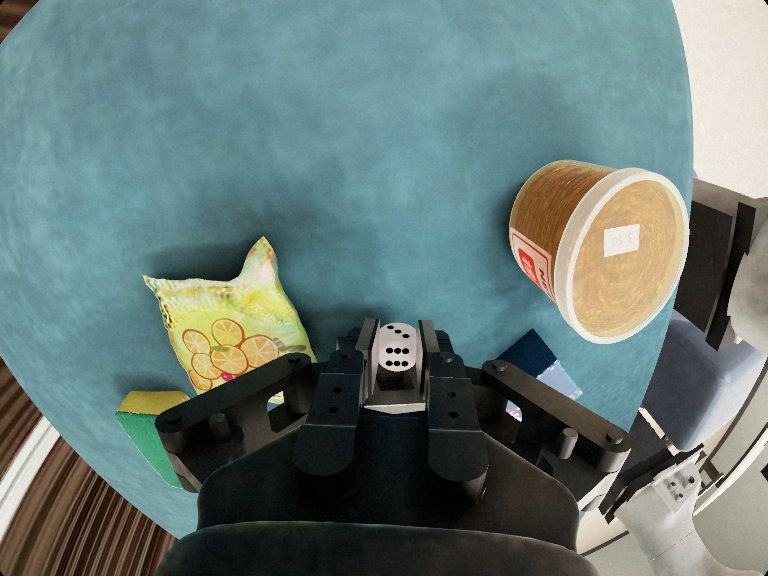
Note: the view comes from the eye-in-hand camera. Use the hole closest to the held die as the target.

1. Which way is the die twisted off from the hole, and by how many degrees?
Clockwise, 14°

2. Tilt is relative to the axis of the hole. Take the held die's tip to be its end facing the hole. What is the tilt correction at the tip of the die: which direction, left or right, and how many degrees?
Left, 8°

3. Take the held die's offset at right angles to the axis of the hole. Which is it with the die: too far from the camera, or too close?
Too far from the camera, 2.3 mm.

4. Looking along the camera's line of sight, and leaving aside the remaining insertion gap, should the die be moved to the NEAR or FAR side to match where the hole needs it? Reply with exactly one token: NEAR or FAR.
NEAR
